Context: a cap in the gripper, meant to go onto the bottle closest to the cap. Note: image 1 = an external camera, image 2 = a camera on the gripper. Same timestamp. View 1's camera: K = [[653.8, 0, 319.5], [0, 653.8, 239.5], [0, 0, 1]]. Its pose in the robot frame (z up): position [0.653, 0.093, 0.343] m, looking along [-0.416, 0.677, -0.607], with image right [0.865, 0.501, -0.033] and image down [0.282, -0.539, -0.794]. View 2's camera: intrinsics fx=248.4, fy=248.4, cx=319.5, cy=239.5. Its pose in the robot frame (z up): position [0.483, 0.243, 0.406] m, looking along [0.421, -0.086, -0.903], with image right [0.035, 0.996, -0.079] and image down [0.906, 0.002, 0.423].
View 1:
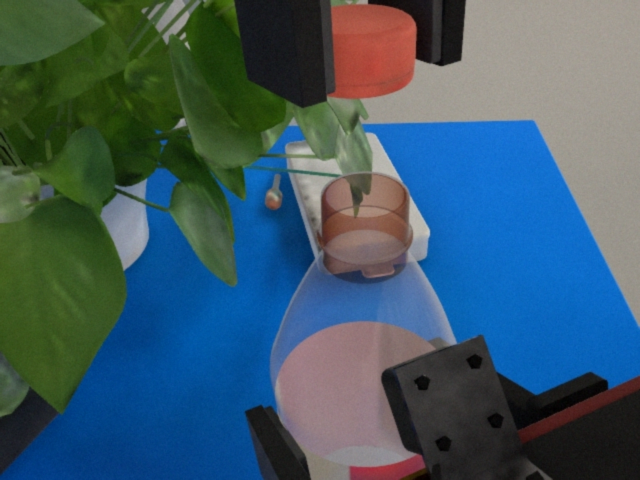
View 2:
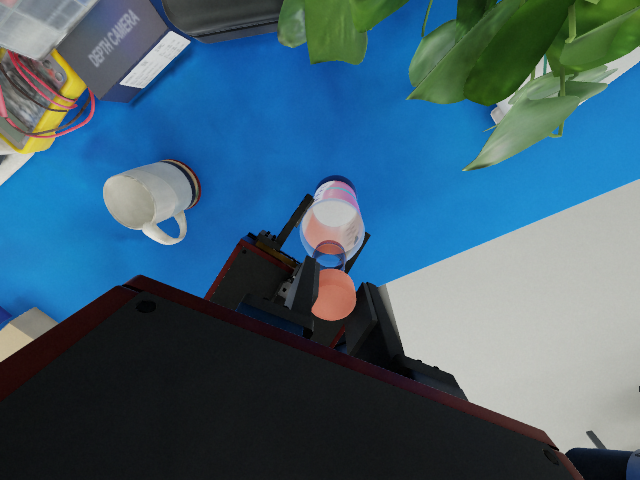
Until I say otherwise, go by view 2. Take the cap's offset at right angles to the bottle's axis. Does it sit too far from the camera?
No.

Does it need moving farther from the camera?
Yes.

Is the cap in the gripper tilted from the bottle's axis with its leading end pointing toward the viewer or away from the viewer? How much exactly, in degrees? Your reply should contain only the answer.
away, 2°

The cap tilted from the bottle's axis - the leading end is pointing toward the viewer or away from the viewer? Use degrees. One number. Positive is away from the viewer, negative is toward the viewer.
+2

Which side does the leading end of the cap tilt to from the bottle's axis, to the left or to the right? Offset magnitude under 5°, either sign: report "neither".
neither

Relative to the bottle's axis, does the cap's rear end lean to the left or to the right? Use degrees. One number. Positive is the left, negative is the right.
-1

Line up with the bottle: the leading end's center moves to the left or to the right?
left

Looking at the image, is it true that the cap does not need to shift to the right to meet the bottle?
Yes
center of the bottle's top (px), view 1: (365,194)
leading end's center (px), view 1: (356,76)
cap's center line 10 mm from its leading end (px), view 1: (355,38)
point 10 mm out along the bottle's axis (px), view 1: (365,164)
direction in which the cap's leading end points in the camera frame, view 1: [0.05, 0.82, 0.57]
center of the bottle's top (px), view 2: (328,267)
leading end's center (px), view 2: (331,288)
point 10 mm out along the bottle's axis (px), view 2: (327,274)
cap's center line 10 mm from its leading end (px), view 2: (331,297)
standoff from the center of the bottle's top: 33.1 mm
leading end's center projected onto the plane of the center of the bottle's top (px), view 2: (332,262)
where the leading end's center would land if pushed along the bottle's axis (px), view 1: (356,184)
